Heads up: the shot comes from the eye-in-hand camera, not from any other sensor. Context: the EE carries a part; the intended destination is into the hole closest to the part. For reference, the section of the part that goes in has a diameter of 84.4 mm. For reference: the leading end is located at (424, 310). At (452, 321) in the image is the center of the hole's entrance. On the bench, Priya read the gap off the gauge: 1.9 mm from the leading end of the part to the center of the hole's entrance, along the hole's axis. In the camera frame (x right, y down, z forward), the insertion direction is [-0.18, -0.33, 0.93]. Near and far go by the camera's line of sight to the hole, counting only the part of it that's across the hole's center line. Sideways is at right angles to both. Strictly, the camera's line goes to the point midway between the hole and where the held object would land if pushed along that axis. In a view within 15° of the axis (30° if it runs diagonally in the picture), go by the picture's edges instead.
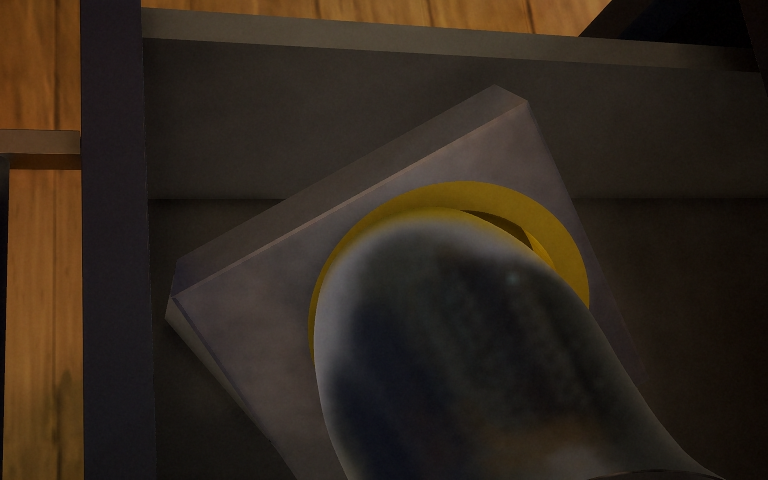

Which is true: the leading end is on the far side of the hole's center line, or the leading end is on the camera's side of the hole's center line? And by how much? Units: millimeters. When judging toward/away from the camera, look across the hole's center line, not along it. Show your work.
Leading end at (424, 310), hole at (452, 321)
Gap along the axis ≈ 1.9 mm
Pushed straight in, it lands at (423, 308)
Its miss has a component of 25.9 px towards the camera
Scale that way ≈ 2.43 px/mm
Offset = 25.9 / 2.43 = 10.7 mm
Answer: camera's side, 10.7 mm
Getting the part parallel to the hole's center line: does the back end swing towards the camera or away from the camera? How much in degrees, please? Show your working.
If it were straight, the part would be seen about 27° from end-on
It's seen about 27° from end-on
Its back end leans 27 - 27 = 0°
Answer: 0°
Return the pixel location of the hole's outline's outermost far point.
(500, 405)
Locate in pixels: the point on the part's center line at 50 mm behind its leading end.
(459, 375)
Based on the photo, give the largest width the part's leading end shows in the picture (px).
217 px
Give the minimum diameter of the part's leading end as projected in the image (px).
194 px
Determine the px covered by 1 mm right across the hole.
2.7
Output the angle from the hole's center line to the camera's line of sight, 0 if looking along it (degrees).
29°
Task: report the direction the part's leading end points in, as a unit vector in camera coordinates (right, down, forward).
[-0.17, -0.32, 0.93]
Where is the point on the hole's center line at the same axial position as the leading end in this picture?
(453, 323)
